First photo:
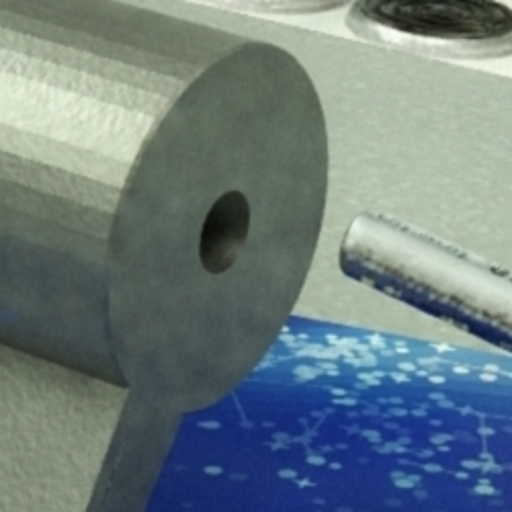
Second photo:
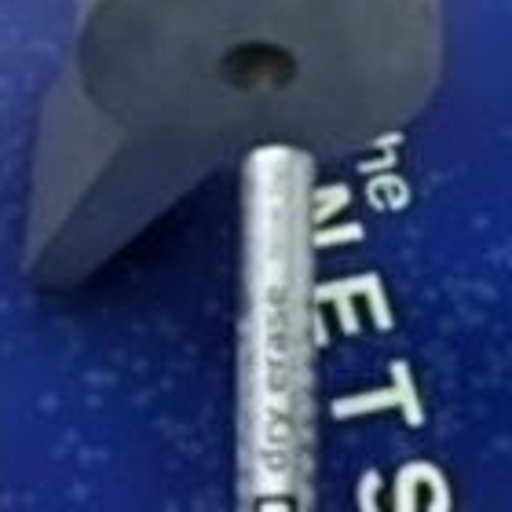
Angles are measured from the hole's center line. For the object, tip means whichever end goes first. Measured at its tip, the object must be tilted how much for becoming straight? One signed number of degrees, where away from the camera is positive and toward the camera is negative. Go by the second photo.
+7.8°
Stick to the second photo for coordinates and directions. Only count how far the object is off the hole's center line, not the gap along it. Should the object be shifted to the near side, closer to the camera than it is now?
No
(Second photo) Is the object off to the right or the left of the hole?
It's off to the right.
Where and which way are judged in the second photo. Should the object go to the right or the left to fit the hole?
It should go to the left.
